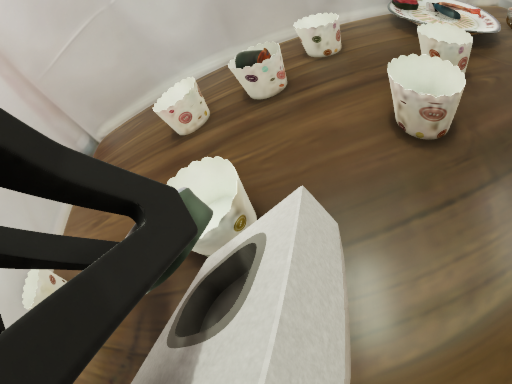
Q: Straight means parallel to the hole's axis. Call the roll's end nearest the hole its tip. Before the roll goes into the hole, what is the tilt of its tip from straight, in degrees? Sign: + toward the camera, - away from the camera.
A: -3°
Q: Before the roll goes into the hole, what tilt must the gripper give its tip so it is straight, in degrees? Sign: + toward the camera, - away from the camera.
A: +3°
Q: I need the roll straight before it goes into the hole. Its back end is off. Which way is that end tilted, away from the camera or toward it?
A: Toward the camera.
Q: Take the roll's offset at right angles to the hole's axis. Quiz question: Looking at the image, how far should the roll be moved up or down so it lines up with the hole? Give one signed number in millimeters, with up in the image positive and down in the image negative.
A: -0.7 mm
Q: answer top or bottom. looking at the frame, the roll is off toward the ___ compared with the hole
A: top
